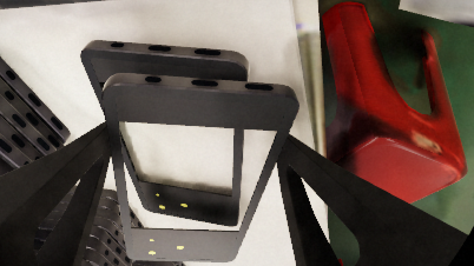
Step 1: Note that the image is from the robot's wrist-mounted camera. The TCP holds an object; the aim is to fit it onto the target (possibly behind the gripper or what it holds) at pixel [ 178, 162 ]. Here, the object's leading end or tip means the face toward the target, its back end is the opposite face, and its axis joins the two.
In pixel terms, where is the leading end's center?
(189, 191)
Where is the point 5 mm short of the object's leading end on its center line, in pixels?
(189, 200)
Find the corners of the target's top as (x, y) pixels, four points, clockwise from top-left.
(72, 46), (250, 61), (238, 229), (143, 211)
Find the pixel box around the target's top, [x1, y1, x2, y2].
[72, 46, 250, 229]
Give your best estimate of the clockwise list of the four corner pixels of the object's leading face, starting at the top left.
(103, 70), (300, 84), (233, 252), (129, 249)
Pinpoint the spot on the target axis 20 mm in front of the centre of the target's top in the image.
(168, 194)
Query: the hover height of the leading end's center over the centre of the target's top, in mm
16 mm
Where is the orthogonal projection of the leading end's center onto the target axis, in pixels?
(171, 187)
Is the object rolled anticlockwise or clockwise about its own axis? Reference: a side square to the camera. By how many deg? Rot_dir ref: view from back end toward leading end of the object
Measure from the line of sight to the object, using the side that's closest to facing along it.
clockwise, 3°
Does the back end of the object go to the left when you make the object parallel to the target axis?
yes
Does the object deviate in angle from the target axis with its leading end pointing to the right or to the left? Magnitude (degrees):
left, 11°
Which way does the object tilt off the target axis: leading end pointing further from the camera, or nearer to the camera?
further
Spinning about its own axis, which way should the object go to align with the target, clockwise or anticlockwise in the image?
It should go anticlockwise.
